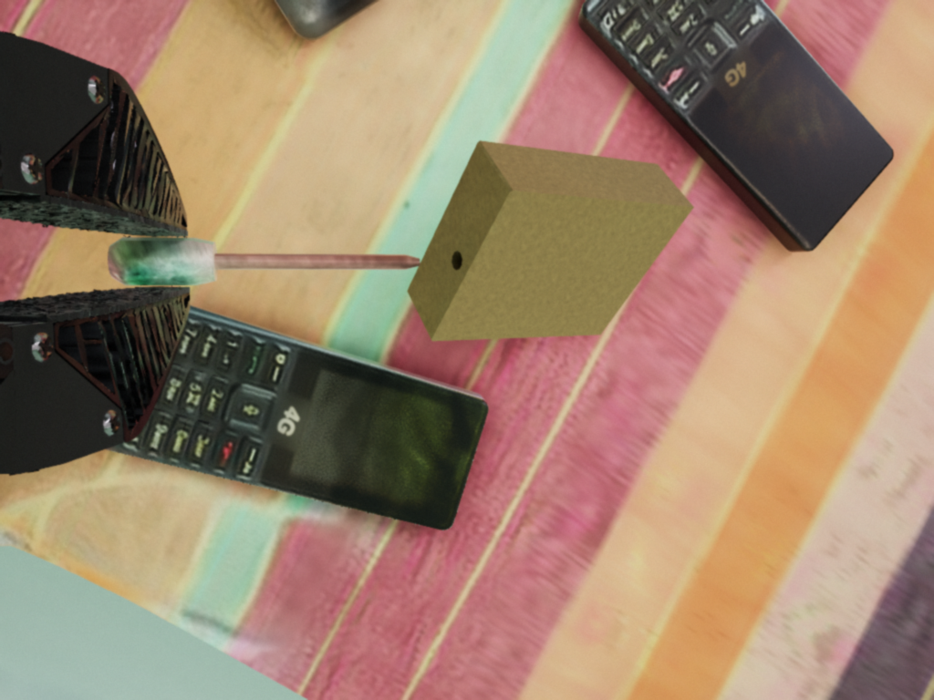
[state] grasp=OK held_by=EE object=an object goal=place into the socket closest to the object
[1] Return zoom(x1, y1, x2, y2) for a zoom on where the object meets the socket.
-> zoom(290, 160, 490, 360)
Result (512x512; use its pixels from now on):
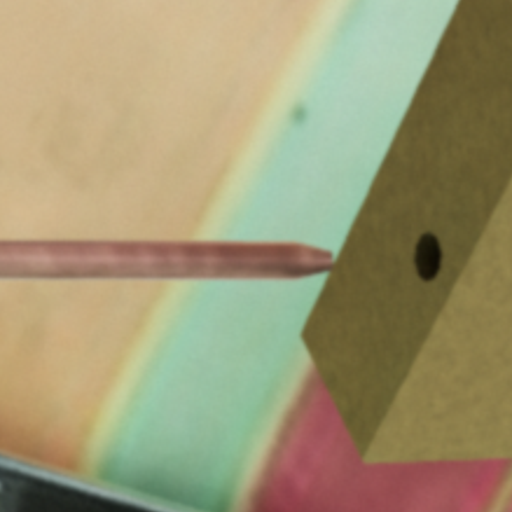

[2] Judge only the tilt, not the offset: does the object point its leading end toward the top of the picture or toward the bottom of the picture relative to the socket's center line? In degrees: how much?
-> Up, 1°

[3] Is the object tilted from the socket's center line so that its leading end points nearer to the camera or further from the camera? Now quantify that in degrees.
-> Nearer, 22°

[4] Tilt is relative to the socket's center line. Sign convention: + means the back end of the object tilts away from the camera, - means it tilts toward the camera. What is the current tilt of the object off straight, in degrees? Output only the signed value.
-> +22

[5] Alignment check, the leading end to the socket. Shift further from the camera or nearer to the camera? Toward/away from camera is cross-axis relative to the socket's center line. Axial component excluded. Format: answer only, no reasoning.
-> Nearer

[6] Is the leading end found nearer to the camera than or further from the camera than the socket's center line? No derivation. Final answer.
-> Further
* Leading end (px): (332, 260)
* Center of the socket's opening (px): (427, 256)
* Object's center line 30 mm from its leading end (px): (33, 260)
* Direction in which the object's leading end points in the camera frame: [0.98, -0.02, 0.19]
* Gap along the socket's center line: 7 mm
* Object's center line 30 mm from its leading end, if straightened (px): (56, 253)
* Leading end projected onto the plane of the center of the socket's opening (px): (386, 262)
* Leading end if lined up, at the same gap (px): (372, 255)
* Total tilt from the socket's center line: 22°
